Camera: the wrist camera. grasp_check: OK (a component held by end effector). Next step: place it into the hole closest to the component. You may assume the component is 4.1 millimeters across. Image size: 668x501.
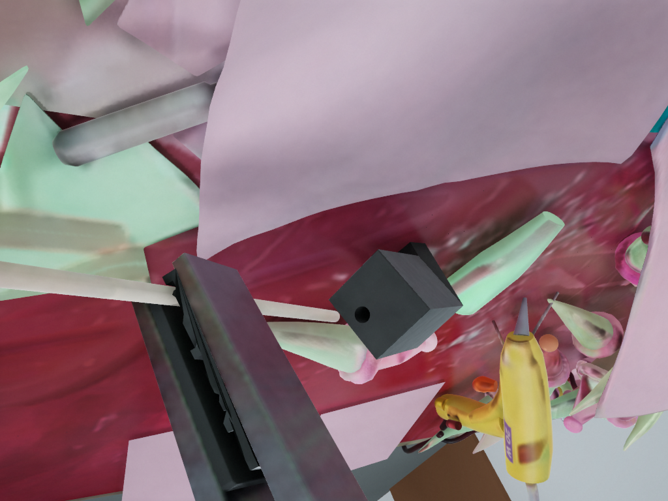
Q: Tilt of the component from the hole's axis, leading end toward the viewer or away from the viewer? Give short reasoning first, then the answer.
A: If it were straight, the component would be seen about 27° from end-on
It's seen about 24° from end-on
Its tail end leans 27 - 24 = 3° toward the viewer, so its leading end points away from the viewer
Answer: Away
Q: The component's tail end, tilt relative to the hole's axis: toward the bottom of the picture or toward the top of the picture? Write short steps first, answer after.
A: Leading end at (335, 316)
50 mm back along its center line: (265, 307)
If it were straight, that would be at (257, 324)
The difference has a component of 15.4 px toward the top of the picture
At about 3.48 px/mm, that's 15.4 / 3.48 = 4.4 mm
Its tail end leans asin(4.4 / 50) = 5° that way, so its leading end points toward the bottom of the picture
Answer: Up
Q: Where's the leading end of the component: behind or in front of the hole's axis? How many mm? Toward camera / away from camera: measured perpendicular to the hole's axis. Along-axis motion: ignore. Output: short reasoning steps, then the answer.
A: Leading end at (335, 316), hole at (362, 314)
Gap along the axis ≈ 20.2 mm
Pushed straight in, it lands at (357, 314)
Its miss has a component of 4.4 px away from the viewer
Scale that way ≈ 2.28 px/mm
Offset = 4.4 / 2.28 = 1.9 mm
Answer: Behind, 1.9 mm
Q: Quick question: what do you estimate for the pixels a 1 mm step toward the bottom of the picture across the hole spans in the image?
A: 2.5
